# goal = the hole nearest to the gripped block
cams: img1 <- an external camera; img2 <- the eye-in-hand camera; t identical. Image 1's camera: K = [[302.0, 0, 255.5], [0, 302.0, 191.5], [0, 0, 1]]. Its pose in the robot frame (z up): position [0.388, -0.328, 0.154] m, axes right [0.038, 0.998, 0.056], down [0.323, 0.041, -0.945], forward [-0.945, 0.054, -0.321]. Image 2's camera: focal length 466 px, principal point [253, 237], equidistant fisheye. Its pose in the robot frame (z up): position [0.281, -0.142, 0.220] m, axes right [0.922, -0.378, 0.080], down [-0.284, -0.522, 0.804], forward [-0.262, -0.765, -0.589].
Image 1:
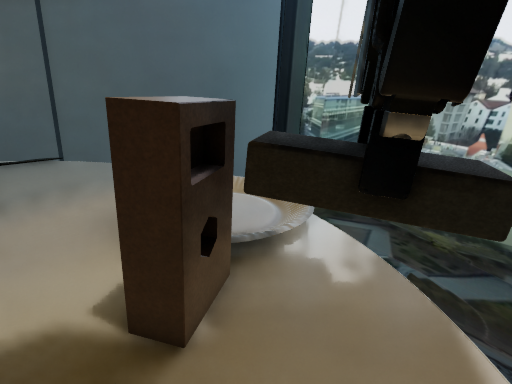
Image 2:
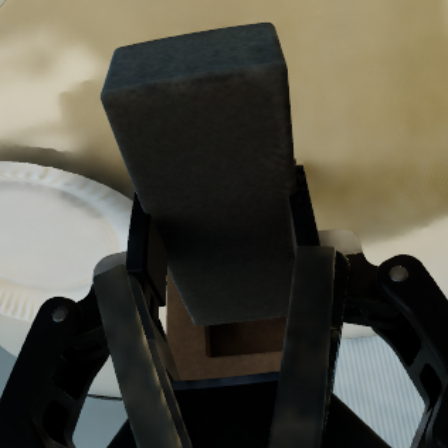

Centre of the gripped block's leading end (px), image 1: [256, 158]
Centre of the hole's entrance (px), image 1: [210, 149]
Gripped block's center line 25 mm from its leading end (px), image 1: [298, 165]
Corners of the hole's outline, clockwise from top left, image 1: [190, 128], [225, 120], [224, 165], [190, 186]
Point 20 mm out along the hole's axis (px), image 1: [241, 153]
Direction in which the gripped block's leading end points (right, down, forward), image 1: [-0.96, -0.18, 0.20]
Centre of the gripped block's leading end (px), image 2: [245, 296]
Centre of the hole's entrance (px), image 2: [254, 326]
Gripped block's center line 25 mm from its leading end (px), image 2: [238, 265]
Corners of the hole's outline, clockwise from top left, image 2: [203, 305], [300, 294], [308, 348], [205, 359]
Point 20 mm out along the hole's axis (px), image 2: [250, 308]
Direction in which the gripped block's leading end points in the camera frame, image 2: [0.10, 0.62, 0.78]
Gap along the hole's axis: 28.7 mm
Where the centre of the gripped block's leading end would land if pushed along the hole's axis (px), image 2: [251, 322]
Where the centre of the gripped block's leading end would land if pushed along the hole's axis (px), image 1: [210, 153]
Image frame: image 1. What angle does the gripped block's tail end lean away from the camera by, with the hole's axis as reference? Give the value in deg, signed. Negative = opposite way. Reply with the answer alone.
1
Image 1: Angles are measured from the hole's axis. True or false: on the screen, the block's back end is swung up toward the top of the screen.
False
